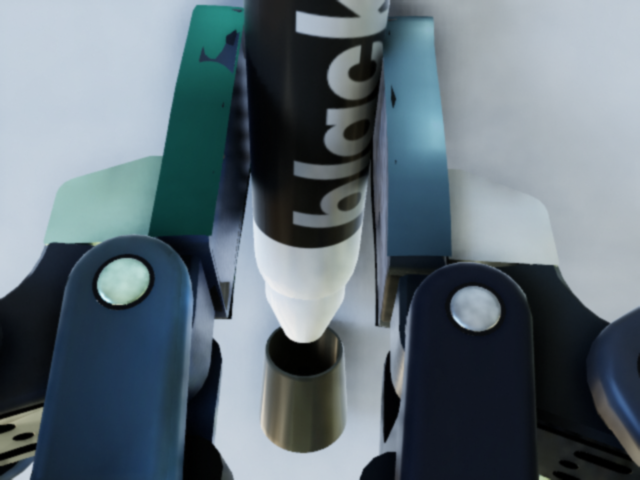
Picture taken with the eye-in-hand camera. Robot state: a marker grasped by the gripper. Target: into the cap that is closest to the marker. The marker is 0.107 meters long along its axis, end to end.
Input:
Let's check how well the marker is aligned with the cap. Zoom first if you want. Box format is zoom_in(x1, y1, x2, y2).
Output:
zoom_in(50, 40, 440, 430)
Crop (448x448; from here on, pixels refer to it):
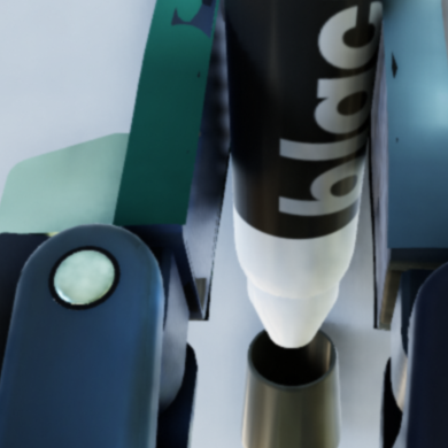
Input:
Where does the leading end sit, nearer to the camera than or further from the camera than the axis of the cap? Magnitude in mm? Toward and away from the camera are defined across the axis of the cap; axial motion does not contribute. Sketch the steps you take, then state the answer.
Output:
Leading end at [291, 329], cap at [292, 353]
Gap along the axis ≈ 8.5 mm
Pushed straight in, it lands at [291, 363]
Its miss has a component of 9.5 px nearer to the camera
Scale that way ≈ 4.31 px/mm
Offset = 9.5 / 4.31 = 2.2 mm
Answer: 2.2 mm nearer
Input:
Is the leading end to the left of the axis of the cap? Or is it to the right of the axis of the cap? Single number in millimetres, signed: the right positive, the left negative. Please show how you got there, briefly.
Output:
Leading end at [291, 329], cap at [292, 353]
Gap along the axis ≈ 8.5 mm
Pushed straight in, it lands at [291, 363]
Its miss has a component of 0.9 px to the left
Scale that way ≈ 5.67 px/mm
Offset = 0.9 / 5.67 = 0.2 mm
Answer: -0.2
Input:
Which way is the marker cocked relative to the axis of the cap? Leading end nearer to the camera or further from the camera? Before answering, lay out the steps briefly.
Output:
Leading end at [291, 329]
50 mm back along its center line: [301, 60]
If it were straight, that would be at [294, 51]
The difference has a component of 9.0 px nearer to the camera
At about 3.51 px/mm, that's 9.0 / 3.51 = 2.6 mm
Its back end leans asin(2.6 / 50) = 3° that way, so its leading end points further from the camera
Answer: further
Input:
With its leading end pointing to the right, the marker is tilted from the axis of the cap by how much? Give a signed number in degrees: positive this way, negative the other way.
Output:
-1
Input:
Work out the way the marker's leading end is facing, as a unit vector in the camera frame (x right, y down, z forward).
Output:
[-0.04, 0.75, 0.66]
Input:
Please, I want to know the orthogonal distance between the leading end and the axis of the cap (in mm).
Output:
2.2
